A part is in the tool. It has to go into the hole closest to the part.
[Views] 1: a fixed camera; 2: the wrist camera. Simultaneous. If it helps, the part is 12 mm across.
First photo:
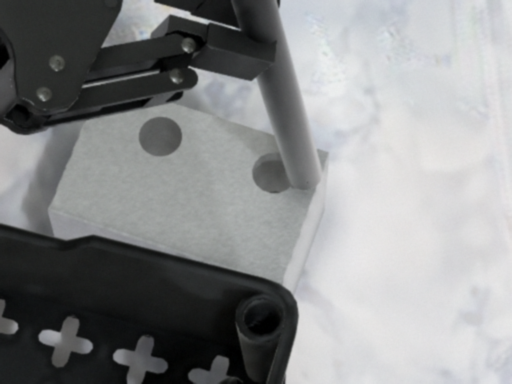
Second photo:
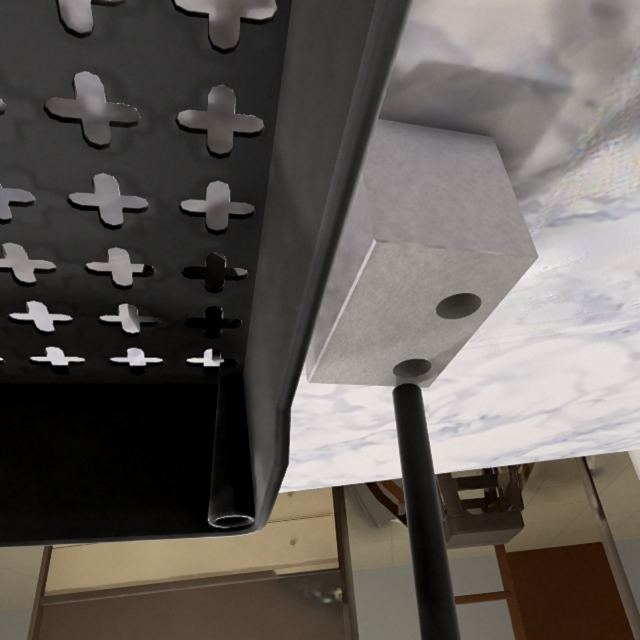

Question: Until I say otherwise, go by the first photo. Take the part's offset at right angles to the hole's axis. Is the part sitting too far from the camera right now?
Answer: No
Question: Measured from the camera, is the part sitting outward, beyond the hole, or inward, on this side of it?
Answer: Inward
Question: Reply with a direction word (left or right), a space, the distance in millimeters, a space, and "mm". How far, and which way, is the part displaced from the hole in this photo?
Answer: right 11.0 mm
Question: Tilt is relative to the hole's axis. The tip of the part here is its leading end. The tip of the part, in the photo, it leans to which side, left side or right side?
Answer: right
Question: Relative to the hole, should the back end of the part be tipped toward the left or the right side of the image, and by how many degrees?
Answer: Toward the right side, 7 degrees
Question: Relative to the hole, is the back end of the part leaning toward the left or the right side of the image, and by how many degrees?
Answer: Toward the left side, 7 degrees
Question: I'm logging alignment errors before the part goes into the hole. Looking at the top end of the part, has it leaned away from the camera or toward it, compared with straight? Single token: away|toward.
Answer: toward
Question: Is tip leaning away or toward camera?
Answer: away
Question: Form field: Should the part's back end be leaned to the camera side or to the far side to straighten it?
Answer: The back end should be leaned 3° to the far side.
